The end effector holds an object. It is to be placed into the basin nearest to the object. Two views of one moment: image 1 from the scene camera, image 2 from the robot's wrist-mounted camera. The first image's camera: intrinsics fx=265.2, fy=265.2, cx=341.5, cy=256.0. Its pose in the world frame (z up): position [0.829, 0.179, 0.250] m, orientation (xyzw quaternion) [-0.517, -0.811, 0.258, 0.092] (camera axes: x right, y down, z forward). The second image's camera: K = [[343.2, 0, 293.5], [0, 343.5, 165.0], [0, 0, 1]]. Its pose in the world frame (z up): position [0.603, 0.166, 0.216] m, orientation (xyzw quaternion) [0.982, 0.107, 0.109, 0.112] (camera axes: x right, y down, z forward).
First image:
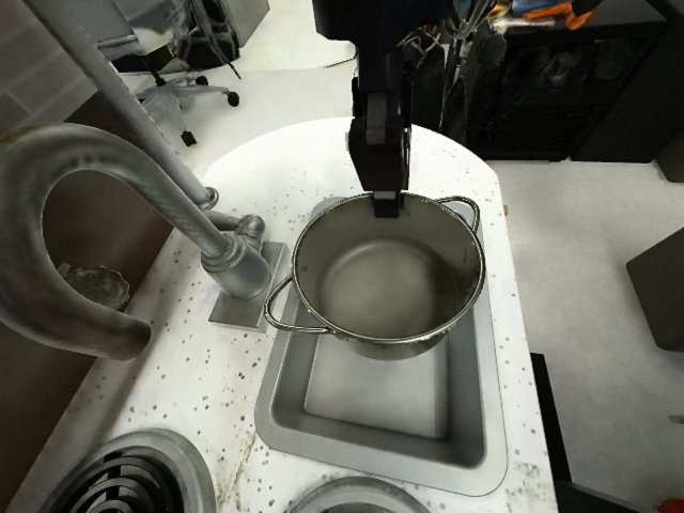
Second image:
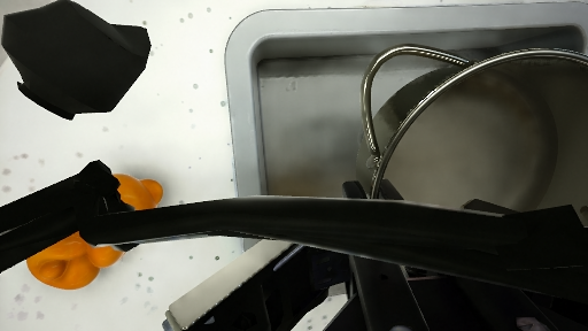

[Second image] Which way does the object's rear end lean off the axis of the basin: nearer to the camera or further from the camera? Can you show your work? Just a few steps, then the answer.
Leading end at [445, 162]
50 mm back along its center line: [496, 191]
If it were straight, that would be at [509, 186]
The difference has a component of 8.1 px nearer to the camera
At about 1.68 px/mm, that's 8.1 / 1.68 = 4.8 mm
Its rear end leans asin(4.8 / 50) = 6° that way, so its leading end points further from the camera
Answer: nearer
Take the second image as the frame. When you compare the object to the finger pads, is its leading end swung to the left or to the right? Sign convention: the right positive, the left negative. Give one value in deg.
-4
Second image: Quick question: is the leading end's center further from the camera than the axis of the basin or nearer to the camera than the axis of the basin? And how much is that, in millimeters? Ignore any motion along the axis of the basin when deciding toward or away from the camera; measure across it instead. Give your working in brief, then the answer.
The second image: leading end at [445, 162], basin at [428, 158]
The first image: leading end at [384, 294], basin at [382, 300]
Let g be the gap along the axis, d the offset away from the second image's camera, and s the offset downward in the second image
s ≈ -1.4 mm
In the second image it looks 9.9 mm out along the axis: 0.57 g + 0.82 d = 9.9
In the first image it looks 5.0 mm out along the axis: 0.37 g - 0.82 d + 0.44 s = 5.0
Solving: g = 16.5 mm, d = 0.6 mm
Answer: 0.6 mm further
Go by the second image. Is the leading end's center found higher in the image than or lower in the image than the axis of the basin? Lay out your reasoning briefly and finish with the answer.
Leading end at [445, 162], basin at [428, 158]
Gap along the axis ≈ 16.5 mm
Pushed straight in, it lands at [430, 156]
Its miss has a component of 2.1 px toward the top of the picture
Scale that way ≈ 1.53 px/mm
Offset = 2.1 / 1.53 = 1.4 mm
Answer: higher
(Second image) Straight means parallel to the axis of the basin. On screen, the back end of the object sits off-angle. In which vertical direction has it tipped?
Down
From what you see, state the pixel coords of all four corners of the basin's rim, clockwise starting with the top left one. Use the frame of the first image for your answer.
[324, 204], [466, 211], [488, 474], [265, 425]
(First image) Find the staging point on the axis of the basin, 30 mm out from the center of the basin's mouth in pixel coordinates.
[383, 287]
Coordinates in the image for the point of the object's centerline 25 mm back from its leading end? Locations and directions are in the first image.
[383, 279]
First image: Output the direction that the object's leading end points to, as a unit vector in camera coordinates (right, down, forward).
[0.13, 0.62, 0.77]
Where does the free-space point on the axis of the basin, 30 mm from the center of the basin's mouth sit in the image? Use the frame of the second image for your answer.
[457, 169]
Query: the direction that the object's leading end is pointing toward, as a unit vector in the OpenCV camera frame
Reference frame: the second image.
[-0.07, -0.29, 0.95]
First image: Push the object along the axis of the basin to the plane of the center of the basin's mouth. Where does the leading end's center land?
[383, 301]
